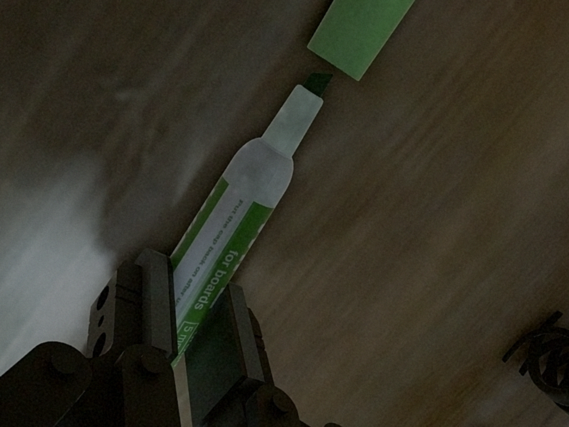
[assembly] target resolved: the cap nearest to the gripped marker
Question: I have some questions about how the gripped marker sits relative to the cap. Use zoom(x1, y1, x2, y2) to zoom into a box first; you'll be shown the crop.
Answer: zoom(230, 30, 390, 190)
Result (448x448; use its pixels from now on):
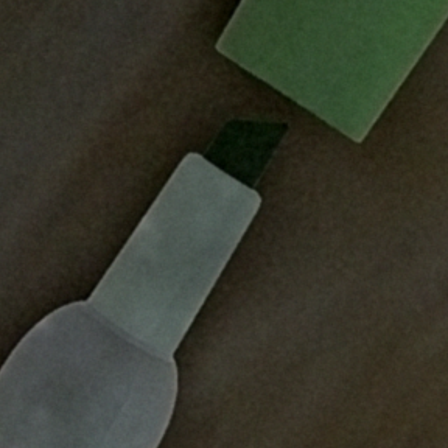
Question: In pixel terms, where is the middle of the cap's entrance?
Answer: (287, 96)
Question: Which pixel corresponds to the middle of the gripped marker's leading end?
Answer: (275, 115)
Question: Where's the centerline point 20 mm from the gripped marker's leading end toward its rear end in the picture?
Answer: (155, 305)
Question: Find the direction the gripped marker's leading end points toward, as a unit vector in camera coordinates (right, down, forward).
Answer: [0.53, -0.82, -0.22]
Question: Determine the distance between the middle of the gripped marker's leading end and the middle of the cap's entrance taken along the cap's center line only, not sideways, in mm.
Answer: 2 mm
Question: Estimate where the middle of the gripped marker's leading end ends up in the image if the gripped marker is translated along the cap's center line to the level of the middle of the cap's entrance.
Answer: (287, 96)
